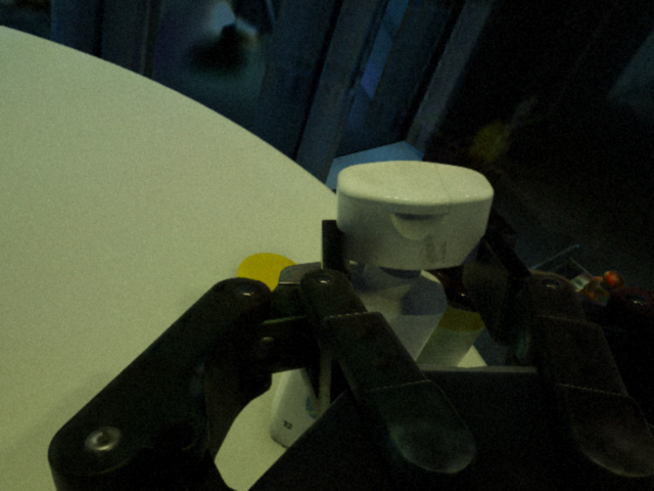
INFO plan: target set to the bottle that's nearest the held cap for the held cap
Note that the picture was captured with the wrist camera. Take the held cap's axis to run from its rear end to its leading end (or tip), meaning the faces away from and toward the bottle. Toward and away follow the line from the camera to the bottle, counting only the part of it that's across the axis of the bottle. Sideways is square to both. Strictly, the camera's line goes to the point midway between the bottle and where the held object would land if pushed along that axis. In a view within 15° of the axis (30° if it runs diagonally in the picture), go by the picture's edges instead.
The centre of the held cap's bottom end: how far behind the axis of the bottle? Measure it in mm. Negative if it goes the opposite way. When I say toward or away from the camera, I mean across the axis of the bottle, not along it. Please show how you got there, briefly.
Leading end at [406, 244], bottle at [397, 260]
Gap along the axis ≈ 9.3 mm
Pushed straight on, it lands at [396, 265]
Its miss has a component of 5.2 px toward the viewer
Scale that way ≈ 1.69 px/mm
Offset = 5.2 / 1.69 = 3.1 mm
So: -3.1

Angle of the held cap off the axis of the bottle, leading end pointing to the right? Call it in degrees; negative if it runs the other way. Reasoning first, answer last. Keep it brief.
Leading end at [406, 244]
20 mm back along its center line: [413, 188]
If it were straight, that would be at [430, 194]
The difference has a component of 18.2 px to the left
At about 3.32 px/mm, that's 18.2 / 3.32 = 5.5 mm
Its rear end leans asin(5.5 / 20) = 16° that way, so its leading end points to the right
So: 16

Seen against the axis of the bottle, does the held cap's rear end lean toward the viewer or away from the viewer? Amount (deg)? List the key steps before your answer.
If it were straight, the held cap would be seen about 58° from end-on
It's seen about 59° from end-on
Its rear end leans 59 - 58 = 1° away from the viewer, so its leading end points toward the viewer
So: away, 1°

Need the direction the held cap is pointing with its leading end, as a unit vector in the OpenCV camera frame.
[-0.03, 0.85, 0.52]

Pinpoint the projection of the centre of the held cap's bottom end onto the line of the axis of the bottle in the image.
[407, 239]
